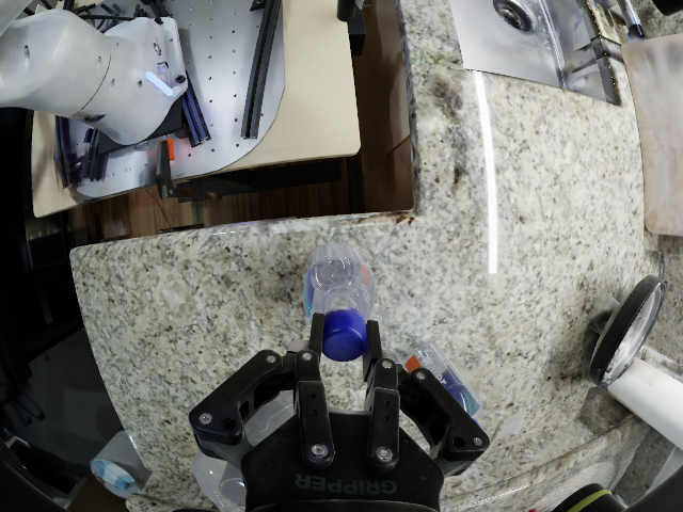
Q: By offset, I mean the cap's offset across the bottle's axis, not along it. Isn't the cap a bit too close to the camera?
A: No
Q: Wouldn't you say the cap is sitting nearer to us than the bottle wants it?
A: No
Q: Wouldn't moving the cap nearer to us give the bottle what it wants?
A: Yes
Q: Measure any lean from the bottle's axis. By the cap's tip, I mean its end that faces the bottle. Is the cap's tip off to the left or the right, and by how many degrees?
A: The right, 4.8°
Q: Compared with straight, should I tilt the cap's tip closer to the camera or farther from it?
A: Farther from the camera.
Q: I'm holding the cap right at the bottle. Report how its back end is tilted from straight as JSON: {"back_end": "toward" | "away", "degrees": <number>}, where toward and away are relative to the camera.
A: {"back_end": "away", "degrees": 14.9}
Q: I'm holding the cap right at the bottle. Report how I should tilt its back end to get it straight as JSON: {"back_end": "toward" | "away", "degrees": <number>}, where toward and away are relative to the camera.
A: {"back_end": "toward", "degrees": 14.9}
